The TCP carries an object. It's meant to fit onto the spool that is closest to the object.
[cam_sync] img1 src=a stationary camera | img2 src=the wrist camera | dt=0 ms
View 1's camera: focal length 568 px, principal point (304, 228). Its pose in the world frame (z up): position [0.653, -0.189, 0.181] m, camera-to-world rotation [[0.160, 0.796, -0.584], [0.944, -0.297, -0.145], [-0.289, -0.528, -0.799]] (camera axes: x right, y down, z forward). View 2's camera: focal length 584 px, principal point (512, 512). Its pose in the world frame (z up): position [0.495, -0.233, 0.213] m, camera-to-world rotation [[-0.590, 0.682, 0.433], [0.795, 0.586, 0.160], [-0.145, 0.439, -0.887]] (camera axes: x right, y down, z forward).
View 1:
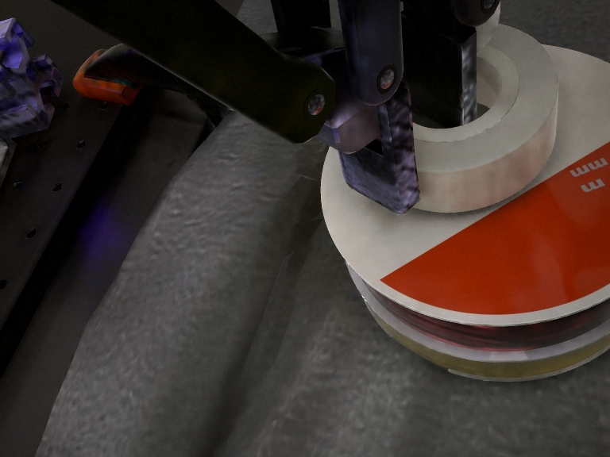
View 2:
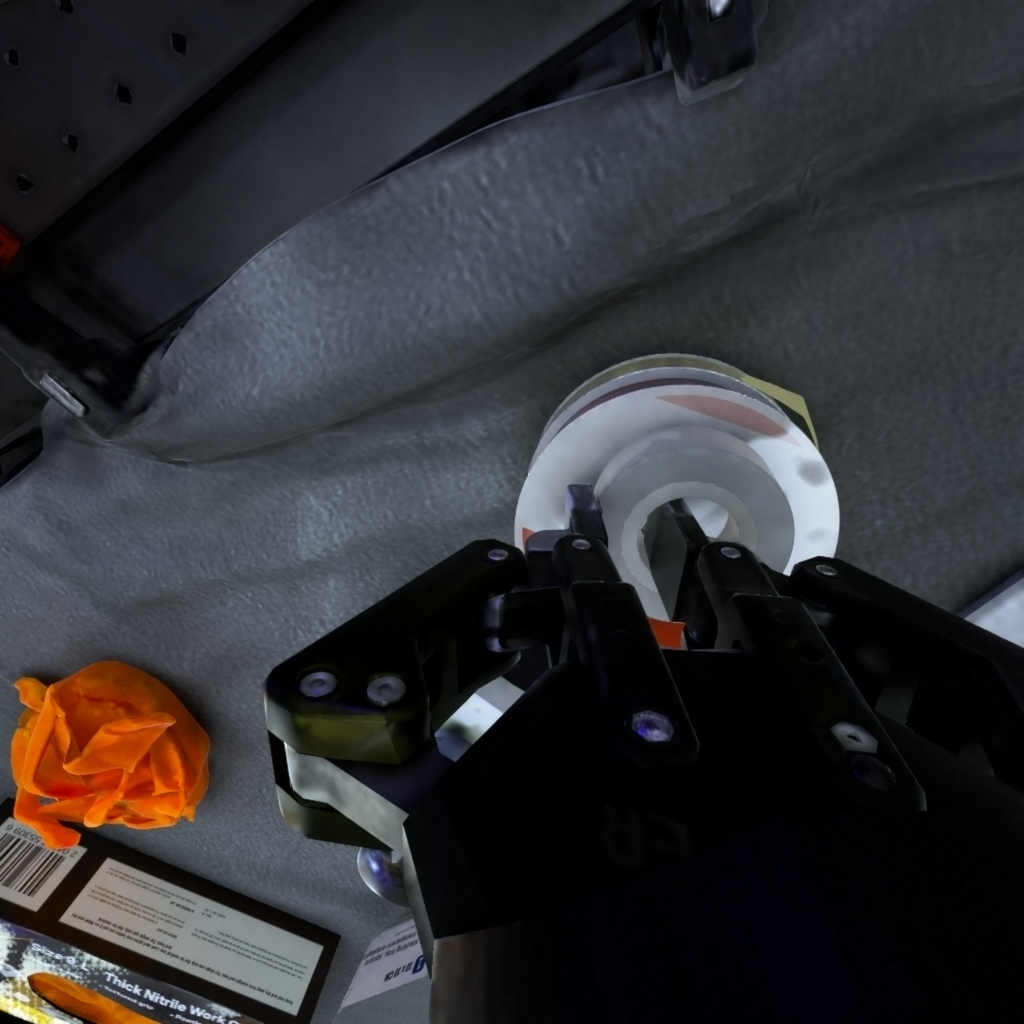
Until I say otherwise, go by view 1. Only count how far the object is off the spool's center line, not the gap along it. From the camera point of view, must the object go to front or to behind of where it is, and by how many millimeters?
To front, 9.0 mm
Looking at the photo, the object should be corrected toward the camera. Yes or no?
Yes
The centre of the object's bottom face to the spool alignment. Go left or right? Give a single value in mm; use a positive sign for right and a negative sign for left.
8.1
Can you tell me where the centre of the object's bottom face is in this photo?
(455, 135)
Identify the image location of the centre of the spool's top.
(486, 162)
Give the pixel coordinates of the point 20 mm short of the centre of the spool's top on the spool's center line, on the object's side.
(484, 114)
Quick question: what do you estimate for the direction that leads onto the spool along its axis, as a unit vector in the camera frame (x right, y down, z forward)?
[0.29, 0.53, 0.80]
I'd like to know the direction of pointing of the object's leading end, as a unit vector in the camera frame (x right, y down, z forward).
[0.31, 0.52, 0.80]
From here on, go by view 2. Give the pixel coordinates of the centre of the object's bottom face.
(681, 512)
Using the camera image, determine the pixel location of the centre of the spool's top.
(669, 542)
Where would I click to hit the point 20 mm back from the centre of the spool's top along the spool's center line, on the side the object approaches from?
(675, 576)
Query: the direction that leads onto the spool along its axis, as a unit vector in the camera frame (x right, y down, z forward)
[0.14, -0.44, 0.89]
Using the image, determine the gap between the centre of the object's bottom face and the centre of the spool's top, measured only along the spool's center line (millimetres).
2.8 mm
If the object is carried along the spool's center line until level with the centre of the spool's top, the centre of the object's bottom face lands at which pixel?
(680, 508)
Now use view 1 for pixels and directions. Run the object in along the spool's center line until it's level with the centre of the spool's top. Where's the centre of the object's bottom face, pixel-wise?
(456, 141)
